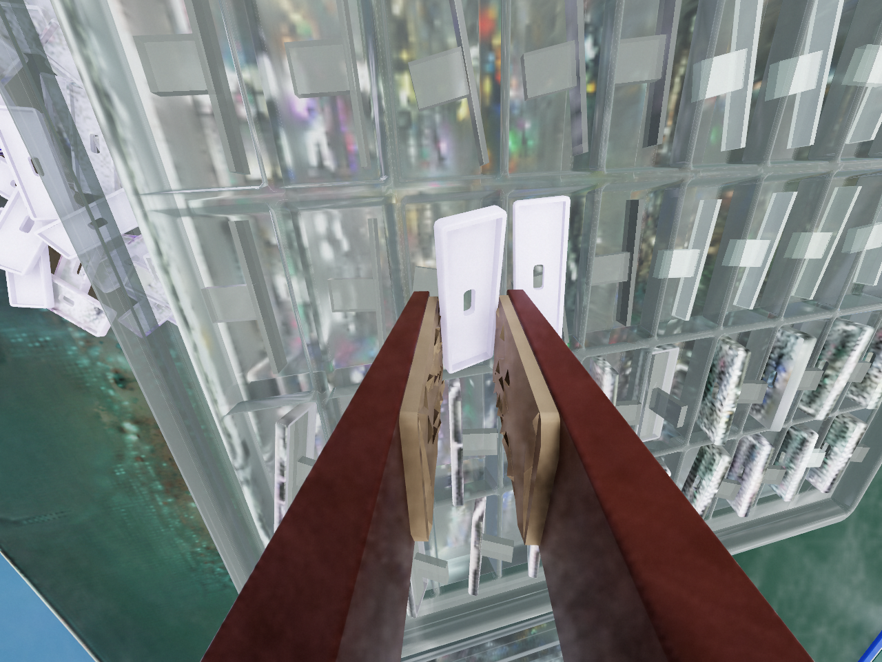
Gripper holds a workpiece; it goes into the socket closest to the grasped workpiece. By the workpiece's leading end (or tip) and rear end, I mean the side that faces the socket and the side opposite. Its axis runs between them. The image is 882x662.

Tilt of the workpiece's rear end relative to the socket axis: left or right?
Right
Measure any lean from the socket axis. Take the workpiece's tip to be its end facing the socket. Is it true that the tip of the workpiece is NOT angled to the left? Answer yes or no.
no
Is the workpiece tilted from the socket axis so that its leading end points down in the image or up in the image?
Up
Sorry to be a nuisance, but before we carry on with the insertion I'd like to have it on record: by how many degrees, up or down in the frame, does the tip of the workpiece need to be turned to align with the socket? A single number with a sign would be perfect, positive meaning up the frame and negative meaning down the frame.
-20°
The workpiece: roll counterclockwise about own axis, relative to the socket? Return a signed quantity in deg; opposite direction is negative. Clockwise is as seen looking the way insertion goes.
+7
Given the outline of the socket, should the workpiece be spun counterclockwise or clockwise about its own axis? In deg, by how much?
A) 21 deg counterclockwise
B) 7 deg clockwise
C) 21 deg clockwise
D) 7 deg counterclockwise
B
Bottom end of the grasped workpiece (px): (465, 298)
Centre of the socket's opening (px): (456, 290)
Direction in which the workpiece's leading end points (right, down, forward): [-0.41, -0.62, 0.67]
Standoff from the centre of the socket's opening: 8.9 mm
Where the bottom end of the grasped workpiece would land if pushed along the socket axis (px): (454, 288)
